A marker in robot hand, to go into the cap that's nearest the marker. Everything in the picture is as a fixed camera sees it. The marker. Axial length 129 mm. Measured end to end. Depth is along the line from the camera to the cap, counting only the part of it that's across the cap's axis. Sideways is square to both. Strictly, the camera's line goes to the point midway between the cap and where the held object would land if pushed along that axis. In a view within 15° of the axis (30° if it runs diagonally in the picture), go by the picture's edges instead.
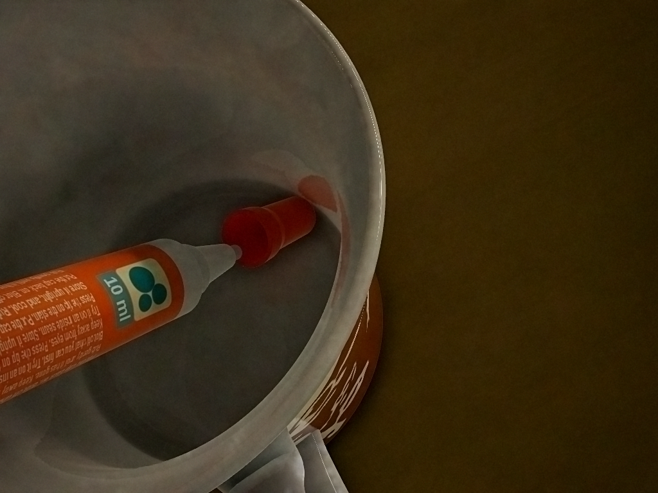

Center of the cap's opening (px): (246, 238)
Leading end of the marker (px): (237, 251)
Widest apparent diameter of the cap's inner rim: 50 px
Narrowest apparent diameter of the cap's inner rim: 40 px
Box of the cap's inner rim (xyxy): [225, 214, 267, 262]
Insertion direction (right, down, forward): [0.43, -0.27, 0.86]
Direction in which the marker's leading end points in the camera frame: [0.42, -0.21, 0.88]
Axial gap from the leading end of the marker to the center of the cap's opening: 4.4 mm
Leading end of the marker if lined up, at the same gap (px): (236, 243)
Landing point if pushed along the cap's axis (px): (247, 246)

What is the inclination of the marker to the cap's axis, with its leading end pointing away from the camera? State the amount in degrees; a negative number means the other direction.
2

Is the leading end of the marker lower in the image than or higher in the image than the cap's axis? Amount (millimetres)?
1.9 mm lower

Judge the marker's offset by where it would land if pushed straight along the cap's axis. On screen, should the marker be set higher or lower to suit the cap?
higher

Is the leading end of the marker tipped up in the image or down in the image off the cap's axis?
Down
